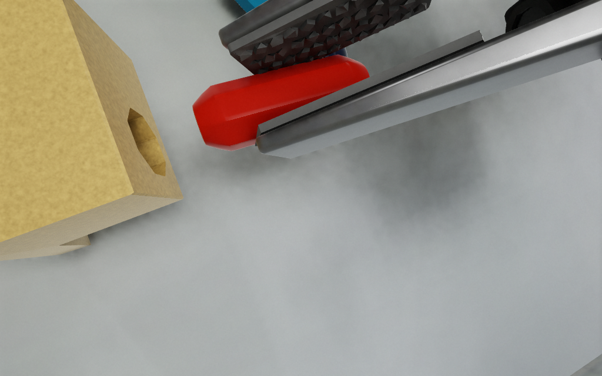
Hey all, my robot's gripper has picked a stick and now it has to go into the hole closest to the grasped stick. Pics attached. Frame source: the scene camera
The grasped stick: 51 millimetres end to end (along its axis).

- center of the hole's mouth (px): (148, 143)
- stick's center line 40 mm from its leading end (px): (331, 89)
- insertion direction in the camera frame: [-0.93, 0.36, -0.10]
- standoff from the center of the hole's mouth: 14.0 mm
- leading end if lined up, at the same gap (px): (198, 125)
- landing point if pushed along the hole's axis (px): (148, 143)

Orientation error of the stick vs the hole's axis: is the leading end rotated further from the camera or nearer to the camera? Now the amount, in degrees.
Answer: nearer, 5 deg

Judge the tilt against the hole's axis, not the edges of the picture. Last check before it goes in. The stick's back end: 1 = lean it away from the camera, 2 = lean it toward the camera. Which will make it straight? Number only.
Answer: 2

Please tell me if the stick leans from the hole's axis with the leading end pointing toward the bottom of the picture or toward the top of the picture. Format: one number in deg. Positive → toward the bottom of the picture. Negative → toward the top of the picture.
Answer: -4

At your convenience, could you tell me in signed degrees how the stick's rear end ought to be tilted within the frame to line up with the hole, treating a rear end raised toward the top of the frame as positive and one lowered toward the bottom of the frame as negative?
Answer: +4°
